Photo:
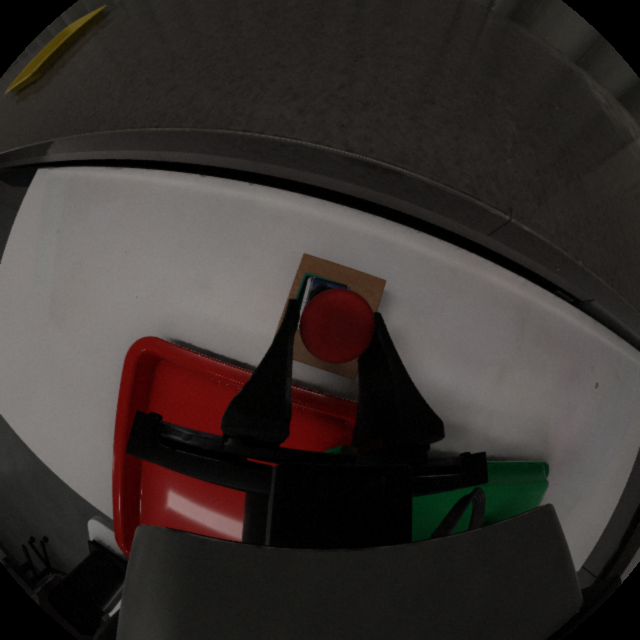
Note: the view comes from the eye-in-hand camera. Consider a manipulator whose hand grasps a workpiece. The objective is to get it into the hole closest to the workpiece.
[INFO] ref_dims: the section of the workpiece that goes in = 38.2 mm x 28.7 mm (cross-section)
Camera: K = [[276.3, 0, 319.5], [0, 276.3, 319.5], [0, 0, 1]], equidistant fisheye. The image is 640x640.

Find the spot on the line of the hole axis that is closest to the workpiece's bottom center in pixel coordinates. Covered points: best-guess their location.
(316, 304)

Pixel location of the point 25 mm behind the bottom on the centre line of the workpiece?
(326, 310)

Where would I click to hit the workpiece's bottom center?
(321, 304)

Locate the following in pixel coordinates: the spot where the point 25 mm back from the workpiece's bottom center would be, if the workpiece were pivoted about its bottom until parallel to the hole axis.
(321, 299)

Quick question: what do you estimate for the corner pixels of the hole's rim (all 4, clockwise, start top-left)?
(305, 274), (344, 287), (327, 338), (288, 324)

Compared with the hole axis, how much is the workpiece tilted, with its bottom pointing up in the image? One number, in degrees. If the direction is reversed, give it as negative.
+16.8

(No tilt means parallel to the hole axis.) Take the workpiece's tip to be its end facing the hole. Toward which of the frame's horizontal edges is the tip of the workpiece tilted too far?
Toward the top edge

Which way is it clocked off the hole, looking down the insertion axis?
Counterclockwise

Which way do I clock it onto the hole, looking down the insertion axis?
Clockwise

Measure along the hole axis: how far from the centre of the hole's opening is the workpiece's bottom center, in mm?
Can't tell exactly from nearly end-on: roughly 4 to 27 mm. A side view would help.

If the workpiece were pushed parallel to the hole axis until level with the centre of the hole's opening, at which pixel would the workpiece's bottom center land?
(321, 306)

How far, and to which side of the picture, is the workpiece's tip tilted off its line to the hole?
6.8° to the left

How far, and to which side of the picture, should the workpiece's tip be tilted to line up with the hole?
6.8° to the right

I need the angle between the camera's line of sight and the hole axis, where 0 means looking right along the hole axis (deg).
7.6

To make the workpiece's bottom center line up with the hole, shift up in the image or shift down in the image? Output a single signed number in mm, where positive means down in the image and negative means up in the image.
-1
